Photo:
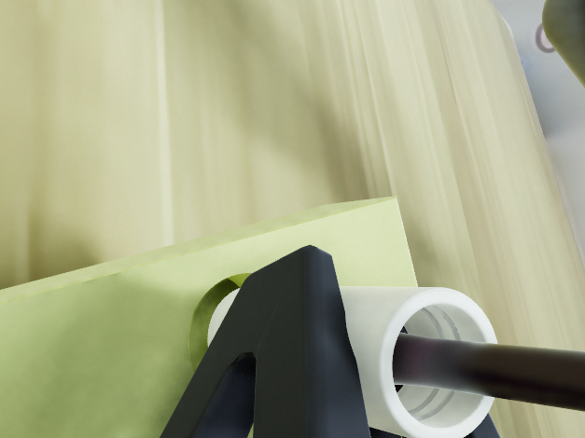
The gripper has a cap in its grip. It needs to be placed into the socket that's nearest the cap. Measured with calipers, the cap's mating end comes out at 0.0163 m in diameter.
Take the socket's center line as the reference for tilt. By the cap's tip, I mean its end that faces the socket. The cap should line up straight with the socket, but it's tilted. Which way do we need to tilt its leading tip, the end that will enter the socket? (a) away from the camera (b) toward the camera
a
